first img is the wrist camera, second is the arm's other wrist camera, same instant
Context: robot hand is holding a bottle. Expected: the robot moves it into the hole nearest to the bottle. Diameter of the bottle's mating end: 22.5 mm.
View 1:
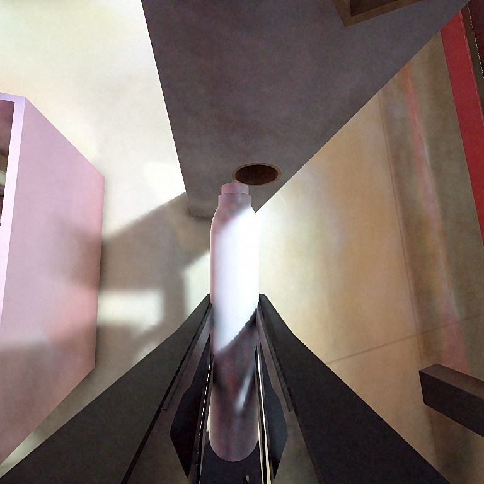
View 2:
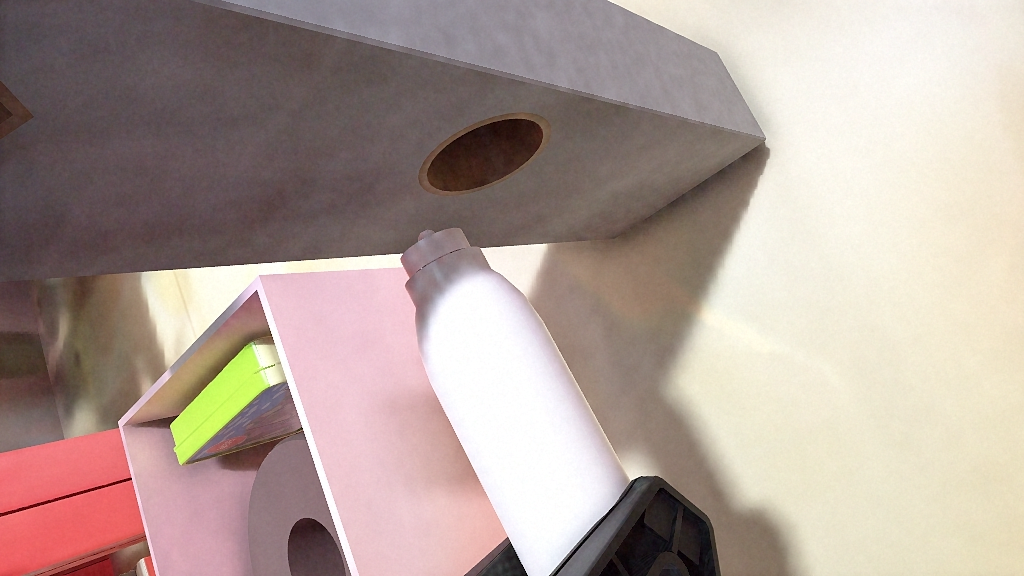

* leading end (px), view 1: (235, 180)
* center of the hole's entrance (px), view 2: (485, 157)
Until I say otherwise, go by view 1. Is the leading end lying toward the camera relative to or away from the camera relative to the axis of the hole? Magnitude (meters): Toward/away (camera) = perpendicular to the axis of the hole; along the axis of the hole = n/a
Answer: 0.0121 m toward
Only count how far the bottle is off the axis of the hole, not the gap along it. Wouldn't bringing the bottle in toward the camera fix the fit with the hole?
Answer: No
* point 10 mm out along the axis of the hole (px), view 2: (506, 204)
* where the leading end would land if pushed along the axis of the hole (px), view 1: (235, 164)
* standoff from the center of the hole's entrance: 0.0079 m
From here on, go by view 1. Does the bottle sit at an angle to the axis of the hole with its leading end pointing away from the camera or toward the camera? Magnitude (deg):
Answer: 7° toward
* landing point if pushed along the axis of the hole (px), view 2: (409, 194)
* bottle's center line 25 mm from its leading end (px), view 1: (234, 233)
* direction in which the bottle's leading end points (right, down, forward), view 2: [-0.47, -0.87, 0.15]
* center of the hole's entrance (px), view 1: (256, 175)
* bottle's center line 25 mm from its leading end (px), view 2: (486, 349)
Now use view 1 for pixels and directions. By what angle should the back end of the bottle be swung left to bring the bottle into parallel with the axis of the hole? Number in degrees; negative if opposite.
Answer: -1
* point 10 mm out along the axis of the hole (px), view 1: (256, 193)
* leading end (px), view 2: (423, 231)
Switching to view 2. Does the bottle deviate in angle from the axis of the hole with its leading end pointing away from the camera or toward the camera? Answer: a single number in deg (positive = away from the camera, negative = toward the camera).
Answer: -5
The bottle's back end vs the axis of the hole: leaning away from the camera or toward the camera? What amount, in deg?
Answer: 5° away
